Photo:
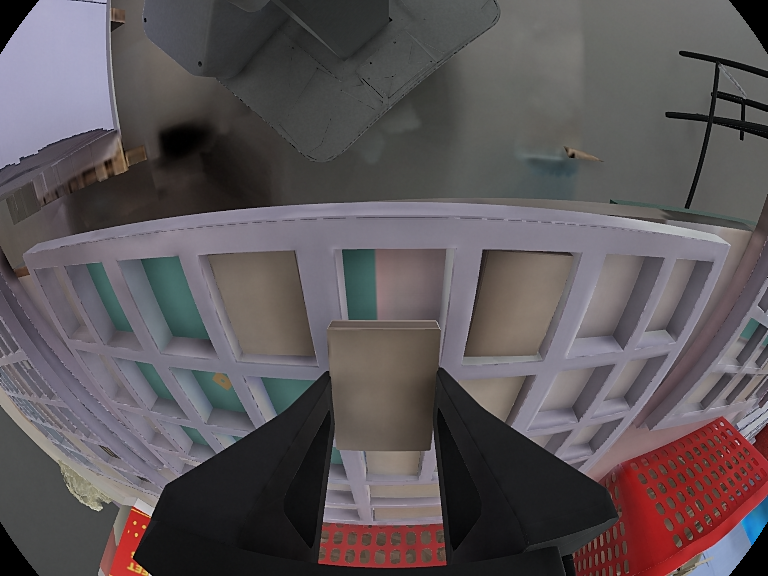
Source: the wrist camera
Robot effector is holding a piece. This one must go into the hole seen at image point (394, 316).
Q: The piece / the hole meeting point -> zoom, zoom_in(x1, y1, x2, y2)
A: zoom_in(200, 190, 540, 530)
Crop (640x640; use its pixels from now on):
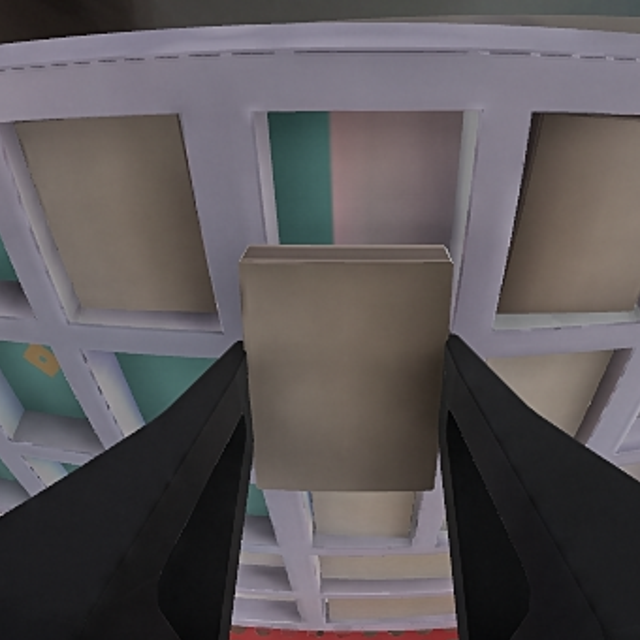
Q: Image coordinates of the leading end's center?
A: (346, 366)
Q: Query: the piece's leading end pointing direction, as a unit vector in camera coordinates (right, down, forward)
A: [0.01, -0.21, 0.98]
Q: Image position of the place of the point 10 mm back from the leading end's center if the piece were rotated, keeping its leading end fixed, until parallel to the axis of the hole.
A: (345, 405)
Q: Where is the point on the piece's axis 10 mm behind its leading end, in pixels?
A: (345, 392)
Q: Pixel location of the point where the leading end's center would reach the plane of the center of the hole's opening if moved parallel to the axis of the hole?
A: (347, 313)
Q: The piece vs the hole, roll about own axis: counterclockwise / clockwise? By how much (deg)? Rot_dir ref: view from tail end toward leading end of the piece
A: 0.6 deg clockwise
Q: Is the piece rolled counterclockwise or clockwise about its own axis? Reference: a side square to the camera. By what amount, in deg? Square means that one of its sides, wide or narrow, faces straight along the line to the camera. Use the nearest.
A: 1.1 deg counterclockwise
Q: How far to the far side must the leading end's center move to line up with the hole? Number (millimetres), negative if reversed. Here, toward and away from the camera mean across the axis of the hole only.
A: -21.2
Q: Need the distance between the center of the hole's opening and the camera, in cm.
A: 11.6 cm
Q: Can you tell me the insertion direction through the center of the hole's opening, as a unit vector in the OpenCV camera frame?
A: [0.02, -0.54, 0.84]
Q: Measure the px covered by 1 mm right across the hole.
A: 5.0
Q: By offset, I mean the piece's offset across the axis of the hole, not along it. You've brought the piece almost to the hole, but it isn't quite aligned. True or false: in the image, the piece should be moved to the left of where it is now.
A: False
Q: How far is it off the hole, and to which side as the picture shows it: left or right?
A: 3.8 mm to the left
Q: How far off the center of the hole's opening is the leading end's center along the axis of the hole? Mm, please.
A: 15.1 mm
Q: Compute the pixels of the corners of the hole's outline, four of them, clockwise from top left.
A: (251, 110), (480, 110), (451, 334), (277, 334)
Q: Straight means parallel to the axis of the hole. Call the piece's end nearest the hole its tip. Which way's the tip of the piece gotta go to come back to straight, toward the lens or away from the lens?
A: Toward
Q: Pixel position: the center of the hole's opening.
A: (365, 238)
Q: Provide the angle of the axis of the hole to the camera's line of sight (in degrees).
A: 37.9
